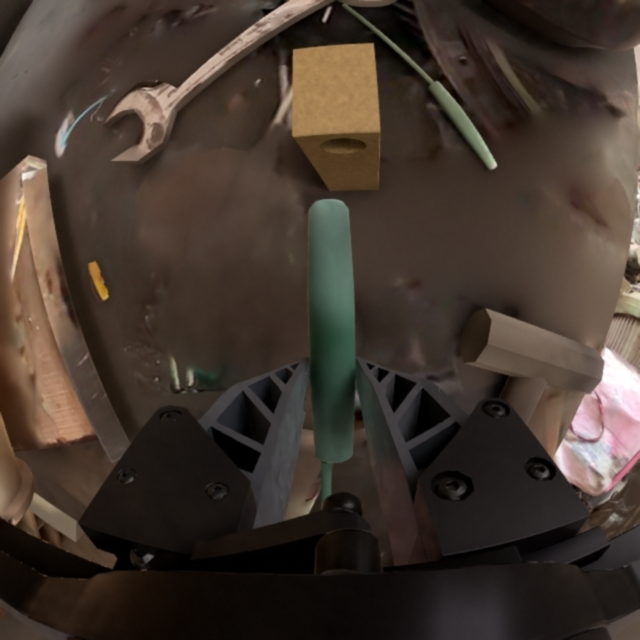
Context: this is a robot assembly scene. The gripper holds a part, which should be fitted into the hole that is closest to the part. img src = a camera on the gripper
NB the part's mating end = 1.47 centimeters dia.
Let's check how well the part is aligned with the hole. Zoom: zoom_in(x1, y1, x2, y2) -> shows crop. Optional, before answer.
zoom_in(120, 80, 400, 360)
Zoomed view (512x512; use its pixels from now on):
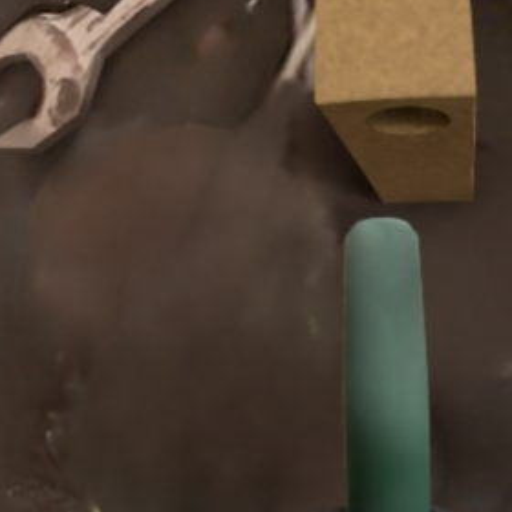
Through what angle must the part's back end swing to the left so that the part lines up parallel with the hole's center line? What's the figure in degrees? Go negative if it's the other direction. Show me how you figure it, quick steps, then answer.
Leading end at (381, 220)
50 mm back along its center line: (386, 481)
If it were straight, that would be at (384, 475)
The difference has a component of 2.9 px to the right
At about 5.17 px/mm, that's 2.9 / 5.17 = 0.6 mm
Its back end leans asin(0.6 / 50) = 1° that way, so its leading end points to the left
Final answer: 1
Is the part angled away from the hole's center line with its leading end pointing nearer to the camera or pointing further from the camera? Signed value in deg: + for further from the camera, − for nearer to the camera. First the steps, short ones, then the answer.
If it were straight, the part would be seen about 80° from end-on
It's seen about 72° from end-on
Its back end leans 80 - 72 = 8° nearer to the camera, so its leading end points further from the camera
Final answer: 8
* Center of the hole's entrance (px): (408, 121)
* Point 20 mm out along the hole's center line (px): (410, 217)
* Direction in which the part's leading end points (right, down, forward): [-0.02, -1.00, -0.05]
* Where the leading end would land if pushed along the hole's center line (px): (379, 121)
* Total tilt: 7°
